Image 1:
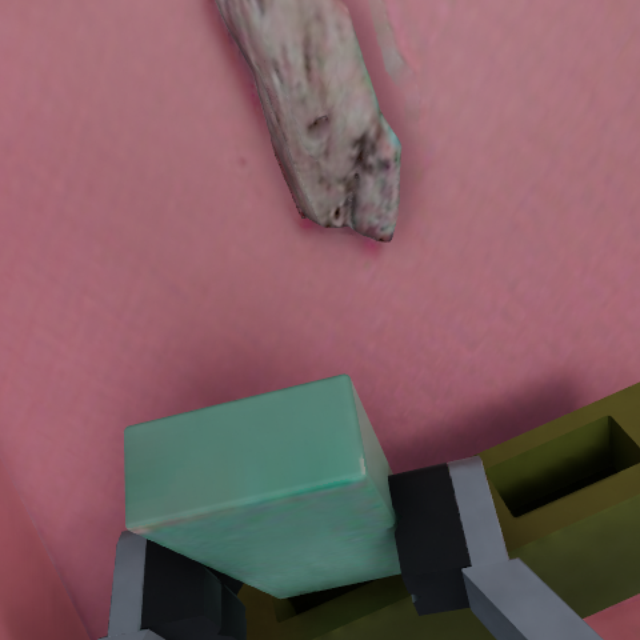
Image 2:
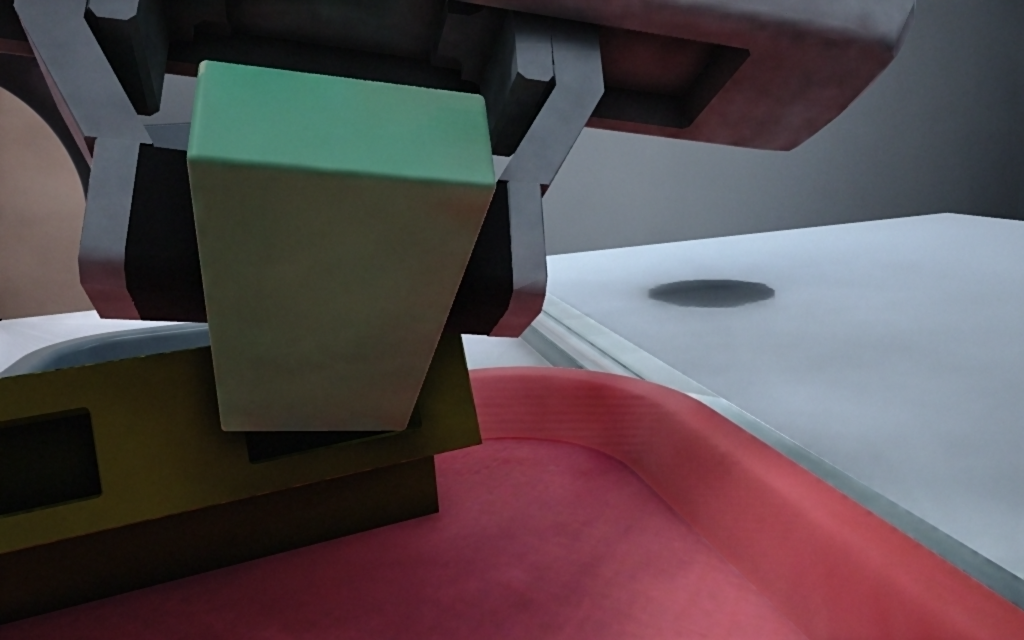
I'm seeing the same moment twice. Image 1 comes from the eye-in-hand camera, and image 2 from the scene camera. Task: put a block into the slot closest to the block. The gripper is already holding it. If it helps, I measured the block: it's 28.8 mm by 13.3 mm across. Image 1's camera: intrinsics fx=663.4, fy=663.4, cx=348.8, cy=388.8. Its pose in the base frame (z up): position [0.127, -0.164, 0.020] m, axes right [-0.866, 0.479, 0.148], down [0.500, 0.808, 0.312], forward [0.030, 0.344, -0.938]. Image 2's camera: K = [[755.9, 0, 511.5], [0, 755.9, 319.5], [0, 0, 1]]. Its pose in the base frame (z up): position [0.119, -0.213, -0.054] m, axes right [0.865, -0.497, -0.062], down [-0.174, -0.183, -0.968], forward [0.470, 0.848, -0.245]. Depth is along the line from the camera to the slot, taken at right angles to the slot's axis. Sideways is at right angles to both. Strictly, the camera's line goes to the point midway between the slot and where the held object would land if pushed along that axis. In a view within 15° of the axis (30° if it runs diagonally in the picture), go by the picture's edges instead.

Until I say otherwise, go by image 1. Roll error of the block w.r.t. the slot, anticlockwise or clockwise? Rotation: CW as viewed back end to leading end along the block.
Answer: clockwise
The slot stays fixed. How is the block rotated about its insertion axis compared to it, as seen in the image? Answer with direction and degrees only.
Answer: clockwise 12 degrees
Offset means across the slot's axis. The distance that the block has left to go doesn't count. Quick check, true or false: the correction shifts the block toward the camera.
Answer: False
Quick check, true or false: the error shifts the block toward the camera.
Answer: True
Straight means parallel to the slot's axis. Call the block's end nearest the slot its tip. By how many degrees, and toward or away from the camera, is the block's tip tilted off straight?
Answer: 22 degrees, away from the camera.
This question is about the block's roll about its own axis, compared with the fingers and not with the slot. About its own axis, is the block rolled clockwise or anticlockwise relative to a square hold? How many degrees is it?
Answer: anticlockwise, 1 degree
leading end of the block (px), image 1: (343, 551)
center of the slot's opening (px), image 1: (336, 565)
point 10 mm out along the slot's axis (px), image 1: (320, 538)
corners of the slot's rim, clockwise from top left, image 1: (264, 566), (391, 510), (414, 563), (277, 623)
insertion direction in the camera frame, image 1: [0.30, 0.70, 0.65]
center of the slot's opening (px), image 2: (332, 405)
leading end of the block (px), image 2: (317, 395)
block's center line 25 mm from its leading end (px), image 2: (326, 316)
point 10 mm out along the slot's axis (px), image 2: (340, 402)
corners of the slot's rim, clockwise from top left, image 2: (235, 380), (408, 350), (422, 428), (250, 465)
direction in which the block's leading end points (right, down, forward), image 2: [-0.26, 0.51, 0.82]
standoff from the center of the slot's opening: 6.0 mm
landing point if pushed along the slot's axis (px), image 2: (313, 396)
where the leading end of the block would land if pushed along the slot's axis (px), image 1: (352, 567)
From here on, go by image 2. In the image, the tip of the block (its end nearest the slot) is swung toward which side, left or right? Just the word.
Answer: right
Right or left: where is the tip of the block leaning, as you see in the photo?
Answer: right
